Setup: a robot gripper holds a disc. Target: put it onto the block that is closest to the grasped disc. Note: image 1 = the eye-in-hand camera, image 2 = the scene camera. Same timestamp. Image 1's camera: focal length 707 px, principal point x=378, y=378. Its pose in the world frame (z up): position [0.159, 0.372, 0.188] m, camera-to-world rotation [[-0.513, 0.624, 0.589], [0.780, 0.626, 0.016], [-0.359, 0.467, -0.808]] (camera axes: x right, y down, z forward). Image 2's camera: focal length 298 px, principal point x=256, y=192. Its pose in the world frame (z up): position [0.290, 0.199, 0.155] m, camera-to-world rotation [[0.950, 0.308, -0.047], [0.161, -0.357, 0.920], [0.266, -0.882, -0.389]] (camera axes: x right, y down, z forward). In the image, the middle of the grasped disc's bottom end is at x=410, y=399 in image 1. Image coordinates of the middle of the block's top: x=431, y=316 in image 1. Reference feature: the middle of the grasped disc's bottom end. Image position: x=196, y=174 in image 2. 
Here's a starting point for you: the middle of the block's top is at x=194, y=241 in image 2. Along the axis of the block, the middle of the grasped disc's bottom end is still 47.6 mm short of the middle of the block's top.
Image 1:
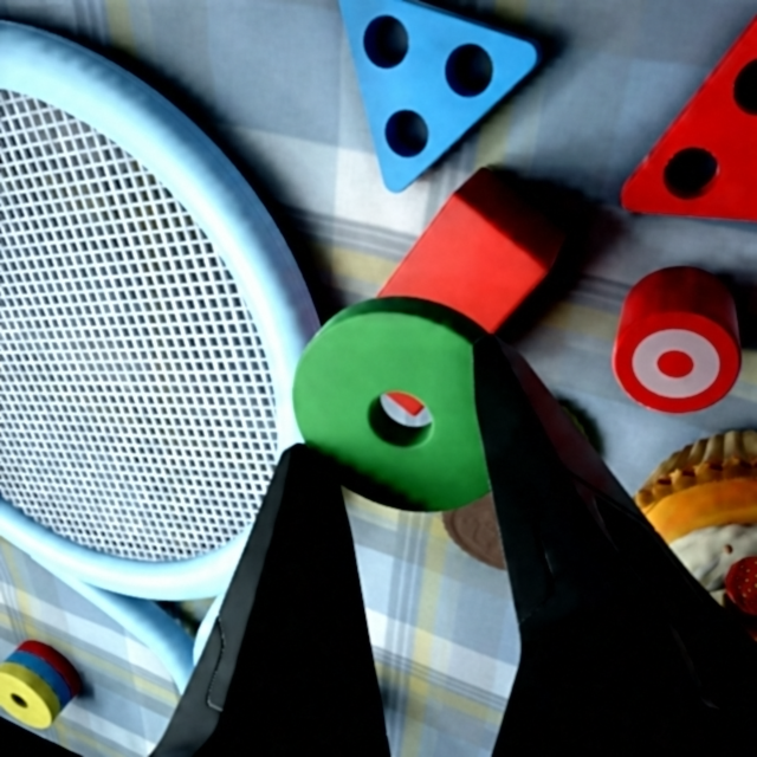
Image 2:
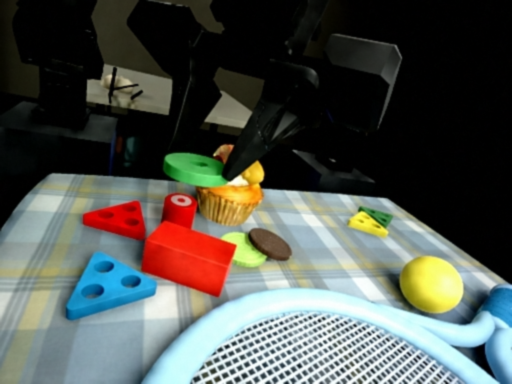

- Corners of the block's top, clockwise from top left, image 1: x=453, y=189, x=552, y=270, x=414, y=420, x=331, y=354
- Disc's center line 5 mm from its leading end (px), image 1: x=404, y=412
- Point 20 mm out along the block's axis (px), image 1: x=406, y=350
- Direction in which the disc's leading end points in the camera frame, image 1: [0.29, -0.49, 0.82]
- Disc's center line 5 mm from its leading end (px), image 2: x=198, y=167
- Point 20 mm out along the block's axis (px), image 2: x=199, y=217
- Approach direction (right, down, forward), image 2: [-0.27, 0.88, 0.39]
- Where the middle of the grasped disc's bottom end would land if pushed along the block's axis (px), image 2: x=184, y=233
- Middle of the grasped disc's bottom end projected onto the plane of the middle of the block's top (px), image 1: x=472, y=305
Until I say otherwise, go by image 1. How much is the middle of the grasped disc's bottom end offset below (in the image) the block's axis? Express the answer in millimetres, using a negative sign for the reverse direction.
-4.8
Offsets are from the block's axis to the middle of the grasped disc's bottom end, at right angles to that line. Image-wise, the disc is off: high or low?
High
